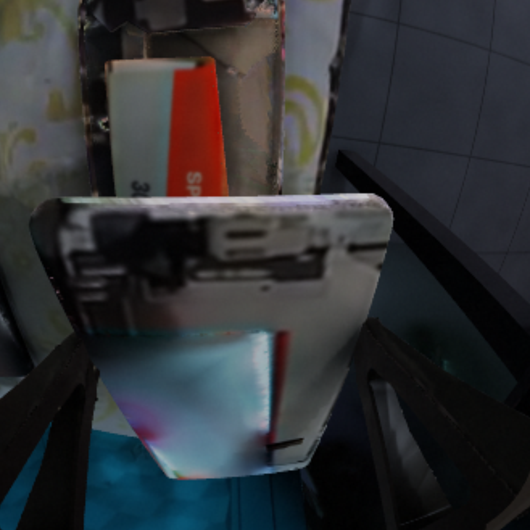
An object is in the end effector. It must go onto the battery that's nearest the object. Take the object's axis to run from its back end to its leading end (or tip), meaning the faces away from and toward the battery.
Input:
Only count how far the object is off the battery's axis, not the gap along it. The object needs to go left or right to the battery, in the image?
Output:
Left

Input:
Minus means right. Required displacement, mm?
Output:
21.9 mm

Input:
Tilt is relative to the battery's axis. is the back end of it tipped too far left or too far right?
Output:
right

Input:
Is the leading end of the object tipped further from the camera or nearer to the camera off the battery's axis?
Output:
nearer

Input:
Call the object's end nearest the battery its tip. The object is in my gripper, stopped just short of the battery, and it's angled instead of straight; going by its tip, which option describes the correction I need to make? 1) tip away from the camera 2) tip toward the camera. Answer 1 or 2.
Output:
1

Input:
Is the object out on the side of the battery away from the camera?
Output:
Yes

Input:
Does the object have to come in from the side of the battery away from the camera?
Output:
Yes

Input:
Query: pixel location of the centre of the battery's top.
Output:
x=178, y=225

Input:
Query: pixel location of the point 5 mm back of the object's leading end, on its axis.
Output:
x=224, y=412

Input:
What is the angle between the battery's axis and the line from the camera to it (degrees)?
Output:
27.0

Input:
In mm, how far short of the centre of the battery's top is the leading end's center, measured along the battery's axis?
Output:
50.3 mm

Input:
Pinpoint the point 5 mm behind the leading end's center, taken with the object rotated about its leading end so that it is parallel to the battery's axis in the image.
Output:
x=223, y=411

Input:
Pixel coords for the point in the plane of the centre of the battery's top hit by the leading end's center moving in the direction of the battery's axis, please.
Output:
x=223, y=310

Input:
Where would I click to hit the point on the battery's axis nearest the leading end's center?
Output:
x=158, y=305
